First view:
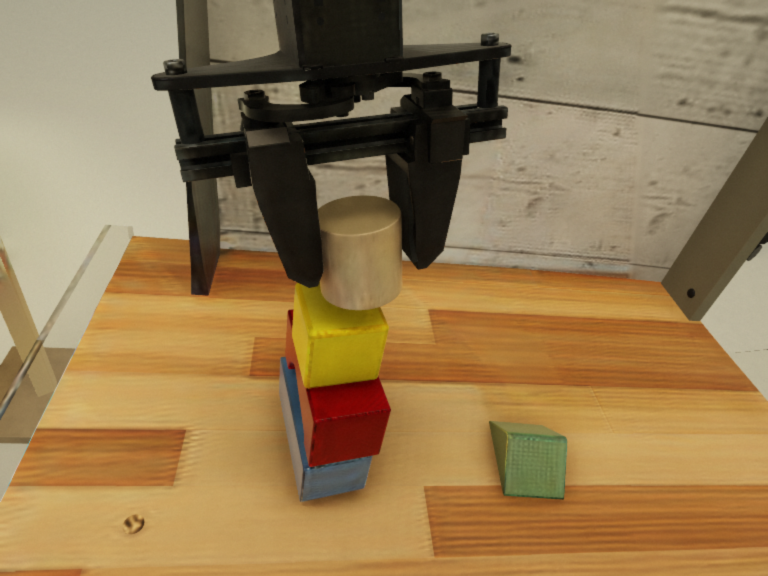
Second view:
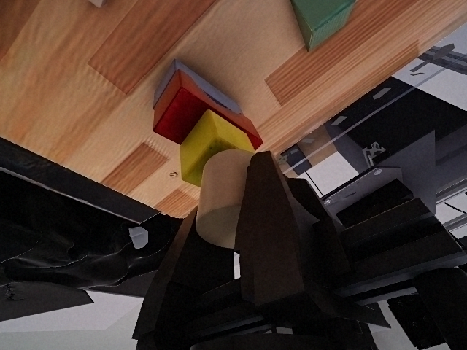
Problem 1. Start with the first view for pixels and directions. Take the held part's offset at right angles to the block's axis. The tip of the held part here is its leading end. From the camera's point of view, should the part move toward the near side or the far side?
Toward the near side.
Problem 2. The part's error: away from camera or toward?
Away from the camera.
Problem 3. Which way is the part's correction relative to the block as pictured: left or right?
Left
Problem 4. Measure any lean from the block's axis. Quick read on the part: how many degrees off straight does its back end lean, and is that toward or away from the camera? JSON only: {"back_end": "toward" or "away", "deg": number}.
{"back_end": "away", "deg": 6}
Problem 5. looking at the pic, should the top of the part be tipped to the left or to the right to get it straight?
right
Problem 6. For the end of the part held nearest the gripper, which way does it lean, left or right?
left
